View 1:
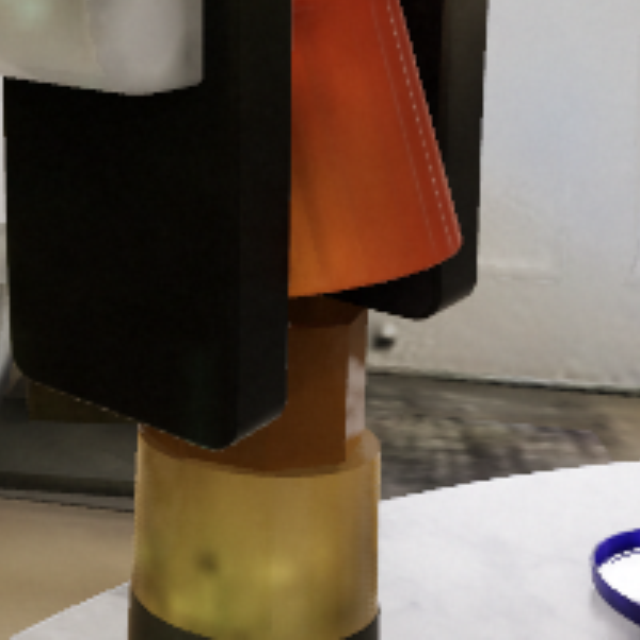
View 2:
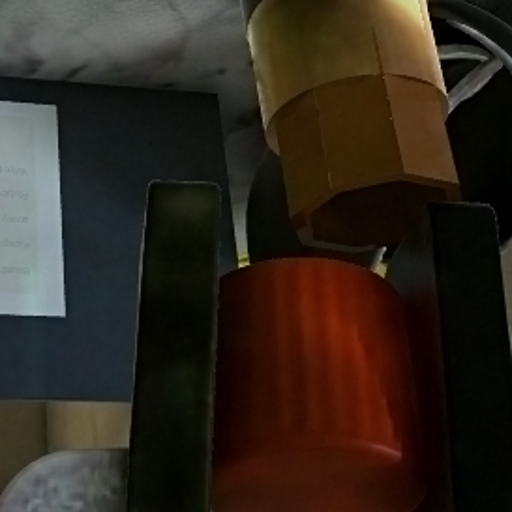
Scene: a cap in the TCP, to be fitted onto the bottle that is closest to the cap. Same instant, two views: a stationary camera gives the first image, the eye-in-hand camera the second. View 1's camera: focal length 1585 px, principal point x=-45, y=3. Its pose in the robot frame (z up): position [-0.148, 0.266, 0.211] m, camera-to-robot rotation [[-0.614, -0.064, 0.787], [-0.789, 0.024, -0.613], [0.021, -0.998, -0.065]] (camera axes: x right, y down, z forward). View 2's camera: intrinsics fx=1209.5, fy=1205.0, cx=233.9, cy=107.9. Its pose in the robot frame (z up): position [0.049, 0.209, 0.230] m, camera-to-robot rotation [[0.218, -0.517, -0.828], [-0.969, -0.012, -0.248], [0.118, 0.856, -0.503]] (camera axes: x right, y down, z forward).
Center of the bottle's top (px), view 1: x=254, y=301
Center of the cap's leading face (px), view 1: x=306, y=261
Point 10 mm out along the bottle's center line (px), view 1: x=258, y=186
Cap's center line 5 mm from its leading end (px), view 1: x=296, y=198
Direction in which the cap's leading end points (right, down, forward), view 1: [0.17, 0.99, 0.02]
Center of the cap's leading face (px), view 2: x=298, y=313
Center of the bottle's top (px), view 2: x=377, y=215
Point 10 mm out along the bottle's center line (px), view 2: x=394, y=304
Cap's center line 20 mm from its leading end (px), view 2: x=311, y=492
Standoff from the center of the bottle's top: 6.4 mm
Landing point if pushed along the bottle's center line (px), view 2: x=289, y=259
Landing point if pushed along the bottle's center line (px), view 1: x=303, y=343
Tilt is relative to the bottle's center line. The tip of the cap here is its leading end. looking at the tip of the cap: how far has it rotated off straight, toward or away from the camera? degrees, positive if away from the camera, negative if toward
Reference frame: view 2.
+11°
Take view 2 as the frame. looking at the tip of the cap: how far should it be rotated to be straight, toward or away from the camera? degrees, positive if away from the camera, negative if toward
-11°
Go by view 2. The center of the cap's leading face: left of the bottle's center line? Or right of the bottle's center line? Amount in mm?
Left, 10.1 mm
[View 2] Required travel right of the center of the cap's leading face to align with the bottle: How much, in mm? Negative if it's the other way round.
10.1
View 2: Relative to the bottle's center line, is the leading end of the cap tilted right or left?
Right
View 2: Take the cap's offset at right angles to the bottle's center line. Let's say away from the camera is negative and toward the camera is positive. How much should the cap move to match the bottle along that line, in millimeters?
+7.9 mm
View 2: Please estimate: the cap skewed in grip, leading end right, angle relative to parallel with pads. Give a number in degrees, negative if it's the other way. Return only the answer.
-1
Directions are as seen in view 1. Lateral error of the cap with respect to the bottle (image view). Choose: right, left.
Right
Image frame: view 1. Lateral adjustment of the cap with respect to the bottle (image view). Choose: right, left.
Left
